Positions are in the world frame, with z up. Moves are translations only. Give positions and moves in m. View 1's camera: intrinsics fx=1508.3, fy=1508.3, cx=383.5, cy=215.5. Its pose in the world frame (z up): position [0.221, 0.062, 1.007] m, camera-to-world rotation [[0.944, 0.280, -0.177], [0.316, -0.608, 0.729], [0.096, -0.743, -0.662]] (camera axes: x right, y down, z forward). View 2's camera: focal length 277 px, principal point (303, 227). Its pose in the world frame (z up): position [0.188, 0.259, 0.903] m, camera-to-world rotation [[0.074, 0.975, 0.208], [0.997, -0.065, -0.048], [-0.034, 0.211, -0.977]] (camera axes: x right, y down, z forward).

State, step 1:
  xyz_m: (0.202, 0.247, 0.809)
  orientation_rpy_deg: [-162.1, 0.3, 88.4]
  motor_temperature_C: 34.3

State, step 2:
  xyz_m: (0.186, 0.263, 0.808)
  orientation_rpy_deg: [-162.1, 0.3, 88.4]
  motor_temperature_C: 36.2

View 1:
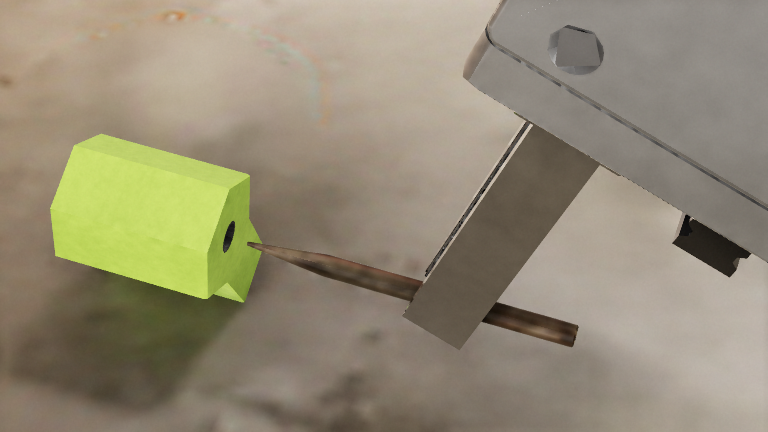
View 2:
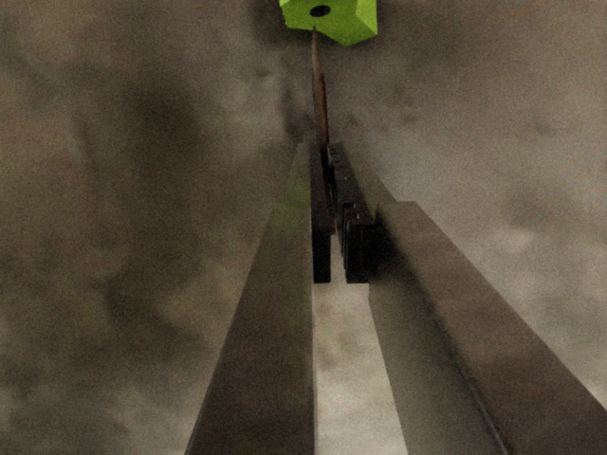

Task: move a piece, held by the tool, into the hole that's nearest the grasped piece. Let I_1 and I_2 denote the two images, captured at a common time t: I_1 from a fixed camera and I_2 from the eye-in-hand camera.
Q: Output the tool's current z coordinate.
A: 0.808

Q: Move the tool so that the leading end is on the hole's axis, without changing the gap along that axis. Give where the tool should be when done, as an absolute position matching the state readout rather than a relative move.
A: (0.186, 0.265, 0.806)
